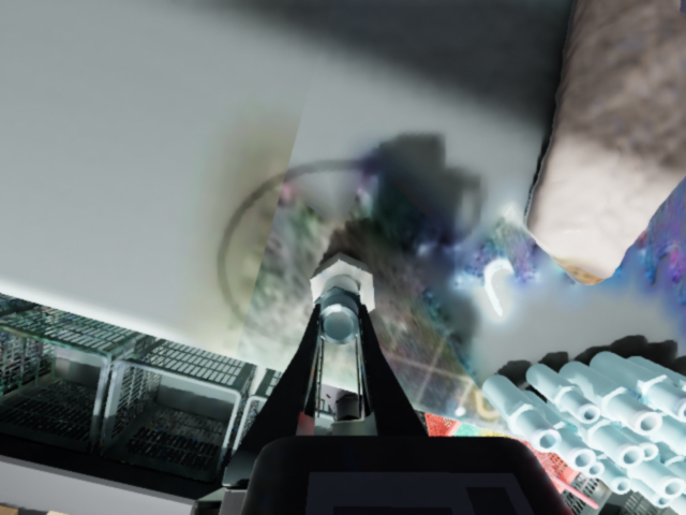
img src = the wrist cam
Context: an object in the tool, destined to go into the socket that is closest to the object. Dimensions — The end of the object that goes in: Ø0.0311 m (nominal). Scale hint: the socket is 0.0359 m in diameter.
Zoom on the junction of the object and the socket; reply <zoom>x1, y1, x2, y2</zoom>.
<zoom>290, 230, 400, 340</zoom>
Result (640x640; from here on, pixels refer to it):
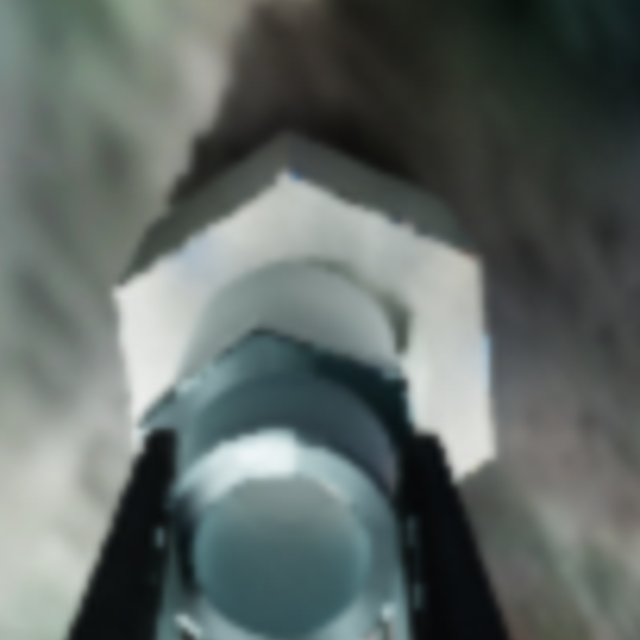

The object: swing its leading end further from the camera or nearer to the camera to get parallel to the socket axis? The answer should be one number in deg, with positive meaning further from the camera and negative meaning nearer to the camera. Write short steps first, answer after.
If it were straight, the object would be seen about 19° from end-on
It's seen about 18° from end-on
Its back end leans 19 - 18 = 1° nearer to the camera, so its leading end points further from the camera
Final answer: -1

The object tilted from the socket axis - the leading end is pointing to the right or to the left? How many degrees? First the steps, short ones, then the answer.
Leading end at [290, 365]
50 mm back along its center line: [284, 509]
If it were straight, that would be at [293, 514]
The difference has a component of 9.0 px to the left
At about 9.33 px/mm, that's 9.0 / 9.33 = 1.0 mm
Its back end leans asin(1.0 / 50) = 1° that way, so its leading end points to the right
Final answer: right, 1°

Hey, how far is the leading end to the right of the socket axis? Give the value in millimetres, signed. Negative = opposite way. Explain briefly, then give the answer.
Leading end at [290, 365], socket at [307, 374]
Gap along the axis ≈ 0.6 mm
Pushed straight in, it lands at [290, 364]
Its miss has a component of 17.2 px to the left
Scale that way ≈ 6.81 px/mm
Offset = 17.2 / 6.81 = 2.5 mm
Final answer: -2.5

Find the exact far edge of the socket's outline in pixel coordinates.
[312, 489]

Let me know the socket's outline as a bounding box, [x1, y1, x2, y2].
[185, 257, 429, 488]

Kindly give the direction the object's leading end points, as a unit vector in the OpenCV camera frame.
[0.00, -0.15, 0.99]

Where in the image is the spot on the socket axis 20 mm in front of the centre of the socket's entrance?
[310, 424]
